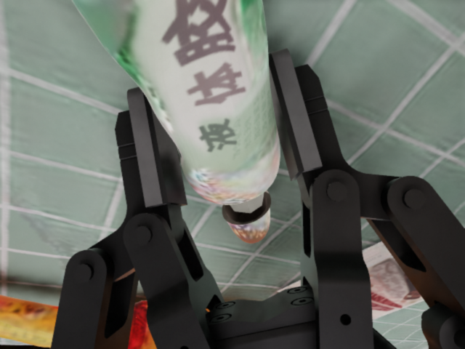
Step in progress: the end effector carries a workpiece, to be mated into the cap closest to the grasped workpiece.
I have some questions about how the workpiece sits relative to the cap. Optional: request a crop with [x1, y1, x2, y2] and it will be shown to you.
[130, 10, 350, 230]
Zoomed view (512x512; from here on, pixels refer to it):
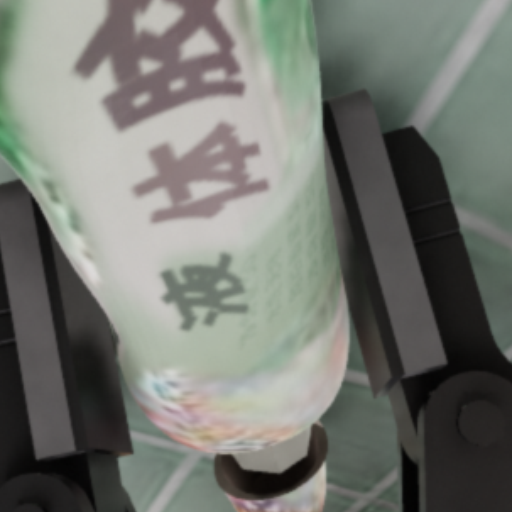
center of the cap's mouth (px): (269, 452)
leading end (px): (270, 431)
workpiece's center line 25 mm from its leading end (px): (242, 354)
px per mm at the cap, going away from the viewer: 4.1
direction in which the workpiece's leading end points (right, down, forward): [0.22, 0.55, 0.81]
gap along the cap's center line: 3.0 mm
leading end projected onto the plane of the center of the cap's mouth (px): (274, 440)

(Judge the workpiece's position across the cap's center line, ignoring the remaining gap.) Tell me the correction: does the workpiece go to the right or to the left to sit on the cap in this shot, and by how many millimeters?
To the left, 1.8 millimeters

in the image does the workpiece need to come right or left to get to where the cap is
left

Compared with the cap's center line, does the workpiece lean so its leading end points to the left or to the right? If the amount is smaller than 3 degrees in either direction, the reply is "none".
none

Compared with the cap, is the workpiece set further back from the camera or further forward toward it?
Further back

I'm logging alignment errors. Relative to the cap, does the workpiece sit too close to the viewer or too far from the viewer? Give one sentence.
It sits too far from the viewer.

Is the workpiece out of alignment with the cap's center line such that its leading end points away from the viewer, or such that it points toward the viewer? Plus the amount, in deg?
9 degrees away
